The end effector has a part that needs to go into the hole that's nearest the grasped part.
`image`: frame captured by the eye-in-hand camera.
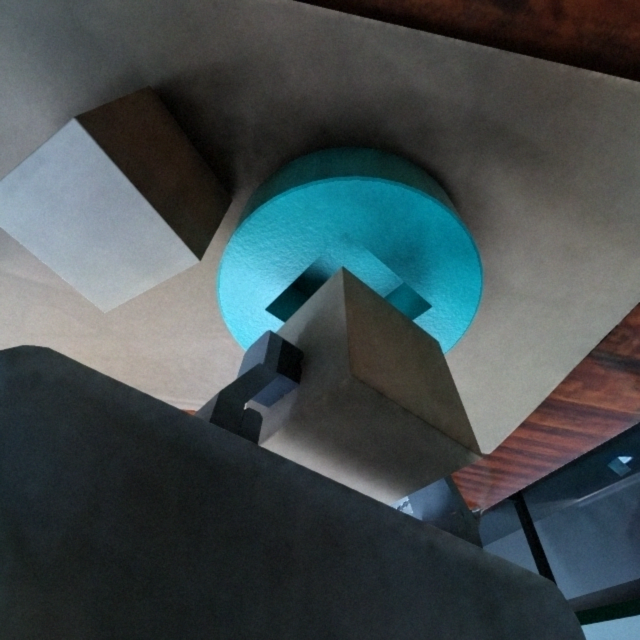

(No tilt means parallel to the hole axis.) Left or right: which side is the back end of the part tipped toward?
Right
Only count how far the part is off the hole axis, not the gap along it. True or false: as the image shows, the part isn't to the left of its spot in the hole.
False
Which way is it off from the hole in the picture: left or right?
Left
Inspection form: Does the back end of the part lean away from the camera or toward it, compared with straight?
The back end leans 4° toward the camera.
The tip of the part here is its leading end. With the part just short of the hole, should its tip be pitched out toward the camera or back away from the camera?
Out toward the camera
